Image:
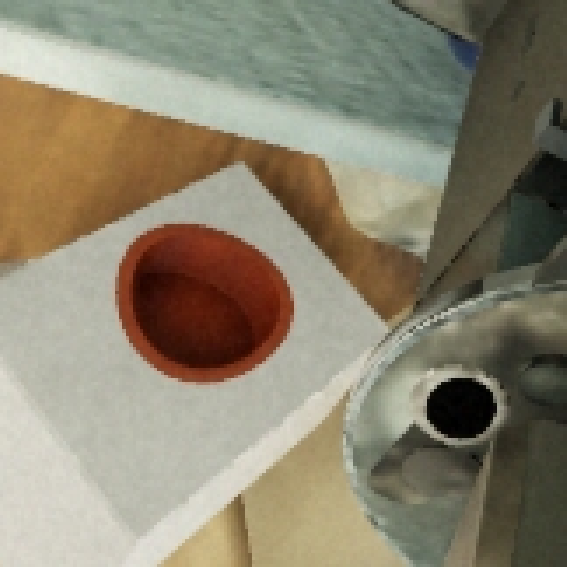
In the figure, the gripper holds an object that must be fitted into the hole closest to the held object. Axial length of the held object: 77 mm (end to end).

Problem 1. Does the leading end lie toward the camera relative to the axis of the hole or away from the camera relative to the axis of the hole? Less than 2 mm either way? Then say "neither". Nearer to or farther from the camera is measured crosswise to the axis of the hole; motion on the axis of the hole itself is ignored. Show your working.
Leading end at (473, 69), hole at (207, 298)
Gap along the axis ≈ 77.5 mm
Pushed straight in, it lands at (258, 361)
Its miss has a component of 22.6 px toward the camera
Scale that way ≈ 4.62 px/mm
Offset = 22.6 / 4.62 = 4.9 mm
So: toward

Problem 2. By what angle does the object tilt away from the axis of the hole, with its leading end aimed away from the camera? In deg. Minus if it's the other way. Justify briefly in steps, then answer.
Leading end at (473, 69)
10 mm back along its center line: (505, 20)
If it were straight, that would be at (505, 25)
The difference has a component of 3.9 px away from the camera
At about 3.22 px/mm, that's 3.9 / 3.22 = 1.2 mm
Its tail end leans asin(1.2 / 10) = 7° that way, so its leading end points toward the camera
So: -7
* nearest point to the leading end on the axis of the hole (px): (408, 4)
